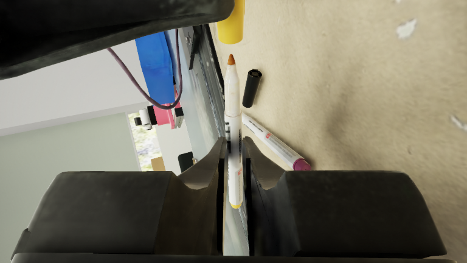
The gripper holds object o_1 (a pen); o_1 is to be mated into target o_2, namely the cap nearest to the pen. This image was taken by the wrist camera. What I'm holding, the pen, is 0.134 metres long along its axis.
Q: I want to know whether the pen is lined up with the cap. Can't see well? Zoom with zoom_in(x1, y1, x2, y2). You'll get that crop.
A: zoom_in(190, 10, 290, 110)
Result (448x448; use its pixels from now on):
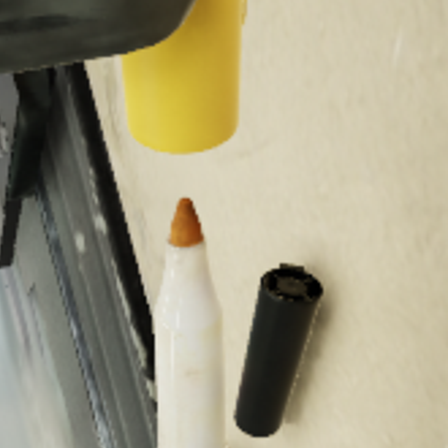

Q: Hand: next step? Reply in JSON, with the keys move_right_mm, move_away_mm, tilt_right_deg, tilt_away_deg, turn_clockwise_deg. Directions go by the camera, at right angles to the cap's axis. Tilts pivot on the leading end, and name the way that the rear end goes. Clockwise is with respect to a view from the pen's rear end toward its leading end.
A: {"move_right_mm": 0.1, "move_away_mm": 0.2, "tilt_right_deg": 0, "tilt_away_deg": 9, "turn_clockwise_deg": 0}

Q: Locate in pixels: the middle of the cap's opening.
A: (183, 123)

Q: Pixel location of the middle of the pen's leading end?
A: (185, 198)

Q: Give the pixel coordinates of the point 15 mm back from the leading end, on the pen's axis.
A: (189, 325)

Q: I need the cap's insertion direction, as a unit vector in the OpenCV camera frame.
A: [-0.03, -0.60, -0.80]

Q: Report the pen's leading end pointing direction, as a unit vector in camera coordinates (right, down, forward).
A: [-0.02, -0.73, -0.69]

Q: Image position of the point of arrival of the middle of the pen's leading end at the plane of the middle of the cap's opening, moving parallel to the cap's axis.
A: (182, 124)

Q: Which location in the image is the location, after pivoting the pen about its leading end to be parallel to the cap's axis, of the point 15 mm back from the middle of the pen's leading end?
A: (190, 312)
